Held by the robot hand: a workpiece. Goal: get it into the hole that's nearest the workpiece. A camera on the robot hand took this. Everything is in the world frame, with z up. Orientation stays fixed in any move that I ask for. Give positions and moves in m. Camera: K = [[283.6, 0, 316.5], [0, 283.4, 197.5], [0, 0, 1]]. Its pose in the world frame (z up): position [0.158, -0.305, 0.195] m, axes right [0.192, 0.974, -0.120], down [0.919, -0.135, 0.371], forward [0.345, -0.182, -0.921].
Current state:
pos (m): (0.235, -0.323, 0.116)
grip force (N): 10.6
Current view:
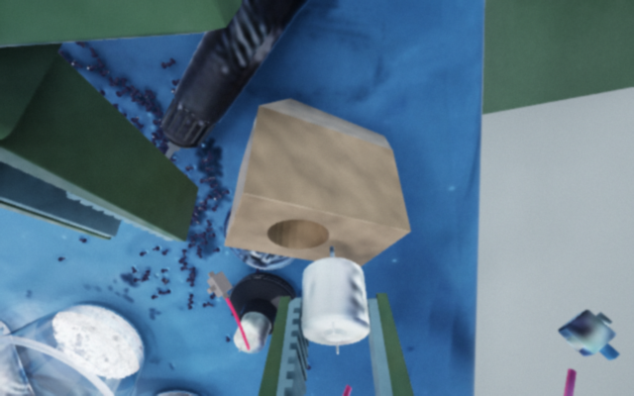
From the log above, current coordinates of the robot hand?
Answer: (0.235, -0.323, 0.116)

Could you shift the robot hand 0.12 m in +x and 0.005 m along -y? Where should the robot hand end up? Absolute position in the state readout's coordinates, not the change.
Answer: (0.355, -0.328, 0.116)
